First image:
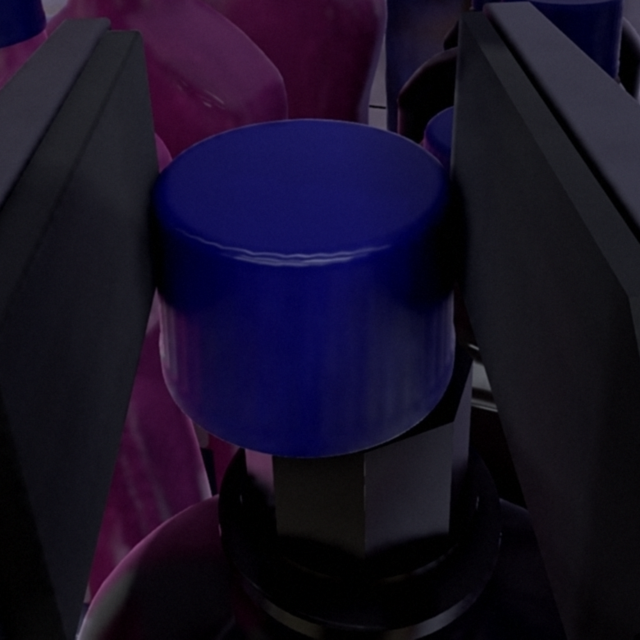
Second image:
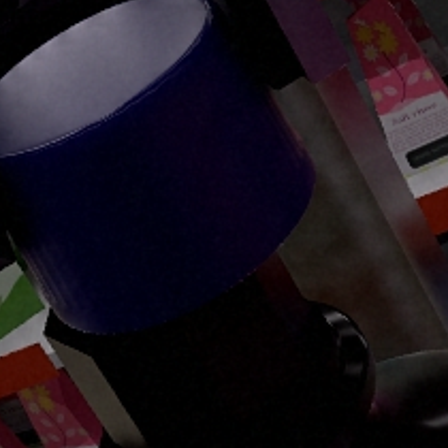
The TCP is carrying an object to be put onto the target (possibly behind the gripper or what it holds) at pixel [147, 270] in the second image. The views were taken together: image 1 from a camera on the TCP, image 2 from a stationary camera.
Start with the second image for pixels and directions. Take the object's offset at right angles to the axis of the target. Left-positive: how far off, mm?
-4.8 mm
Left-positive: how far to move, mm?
4.8 mm
